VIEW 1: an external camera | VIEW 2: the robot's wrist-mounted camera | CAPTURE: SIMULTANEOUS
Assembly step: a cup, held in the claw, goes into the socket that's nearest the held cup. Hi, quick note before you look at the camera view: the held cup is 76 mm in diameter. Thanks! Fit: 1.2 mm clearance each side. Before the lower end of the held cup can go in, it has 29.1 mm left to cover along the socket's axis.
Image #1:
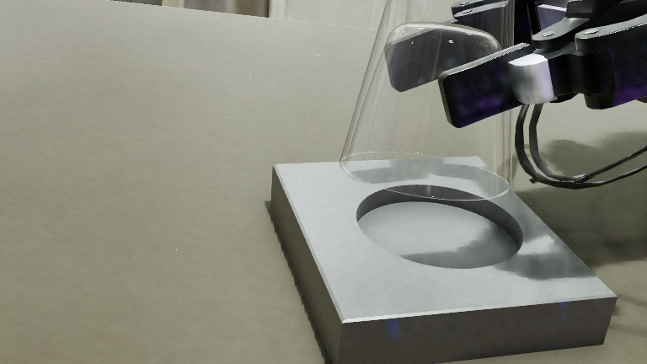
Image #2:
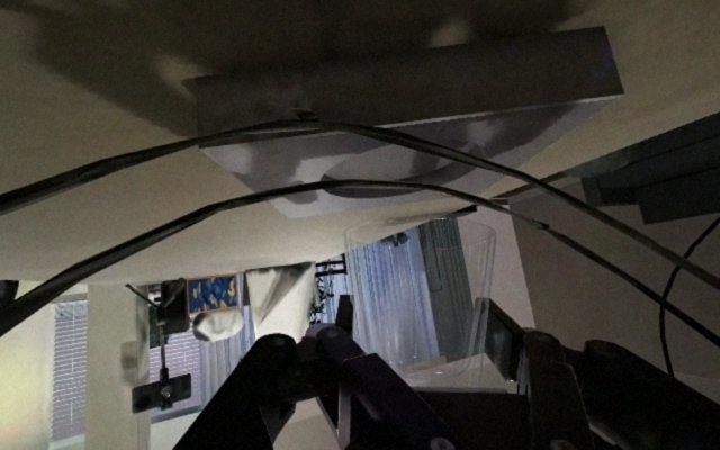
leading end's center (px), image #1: (424,173)
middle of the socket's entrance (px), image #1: (438,222)
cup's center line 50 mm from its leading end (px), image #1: (441,61)
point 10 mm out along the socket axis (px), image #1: (441,204)
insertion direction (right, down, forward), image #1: [-0.08, 0.89, 0.45]
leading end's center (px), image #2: (416,236)
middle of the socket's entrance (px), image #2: (400,175)
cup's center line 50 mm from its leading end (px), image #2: (417,338)
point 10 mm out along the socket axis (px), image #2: (403,195)
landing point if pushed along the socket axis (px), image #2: (407,182)
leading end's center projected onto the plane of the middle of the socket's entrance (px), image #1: (415,230)
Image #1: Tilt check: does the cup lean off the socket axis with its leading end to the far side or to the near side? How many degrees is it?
near side, 10.7°
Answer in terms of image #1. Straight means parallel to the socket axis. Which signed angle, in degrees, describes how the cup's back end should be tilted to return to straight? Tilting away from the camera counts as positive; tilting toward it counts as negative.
-10.7°
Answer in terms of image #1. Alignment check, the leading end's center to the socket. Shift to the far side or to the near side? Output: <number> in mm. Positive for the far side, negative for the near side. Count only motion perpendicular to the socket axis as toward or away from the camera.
11.1
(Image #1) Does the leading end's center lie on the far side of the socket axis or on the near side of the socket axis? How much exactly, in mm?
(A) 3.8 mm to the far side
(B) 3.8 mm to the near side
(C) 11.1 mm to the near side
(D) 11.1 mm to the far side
C
